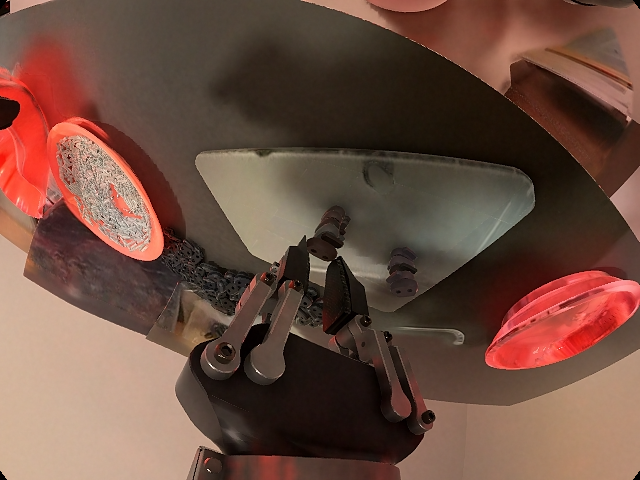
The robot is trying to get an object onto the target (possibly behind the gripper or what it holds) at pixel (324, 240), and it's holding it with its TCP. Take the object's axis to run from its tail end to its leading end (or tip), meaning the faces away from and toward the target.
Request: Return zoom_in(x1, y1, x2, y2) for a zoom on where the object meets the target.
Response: zoom_in(260, 190, 360, 290)
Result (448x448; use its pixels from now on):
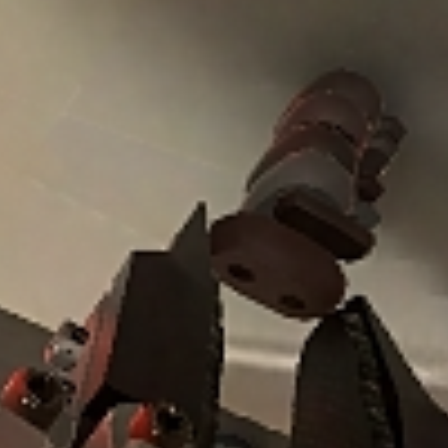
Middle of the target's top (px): (290, 224)
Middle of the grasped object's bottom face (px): (281, 246)
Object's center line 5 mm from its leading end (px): (271, 275)
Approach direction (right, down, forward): [0.20, -0.71, 0.67]
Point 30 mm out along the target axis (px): (248, 381)
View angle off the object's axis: 61.2°
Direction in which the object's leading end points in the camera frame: [0.31, -0.81, 0.49]
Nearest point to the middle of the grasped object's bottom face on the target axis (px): (281, 257)
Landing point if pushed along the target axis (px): (290, 213)
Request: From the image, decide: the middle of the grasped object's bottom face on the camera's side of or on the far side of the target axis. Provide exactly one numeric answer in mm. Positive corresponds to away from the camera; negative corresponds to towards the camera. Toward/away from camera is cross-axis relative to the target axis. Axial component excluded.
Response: -2.4
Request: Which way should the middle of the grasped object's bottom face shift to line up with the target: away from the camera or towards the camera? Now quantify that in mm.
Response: 2.4 mm away
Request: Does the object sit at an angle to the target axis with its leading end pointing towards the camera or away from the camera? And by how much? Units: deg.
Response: 12.4° towards
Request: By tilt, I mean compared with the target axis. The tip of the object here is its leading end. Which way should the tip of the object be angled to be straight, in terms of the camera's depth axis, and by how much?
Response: Away from the camera, 12.4°
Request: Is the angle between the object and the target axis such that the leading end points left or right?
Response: Right
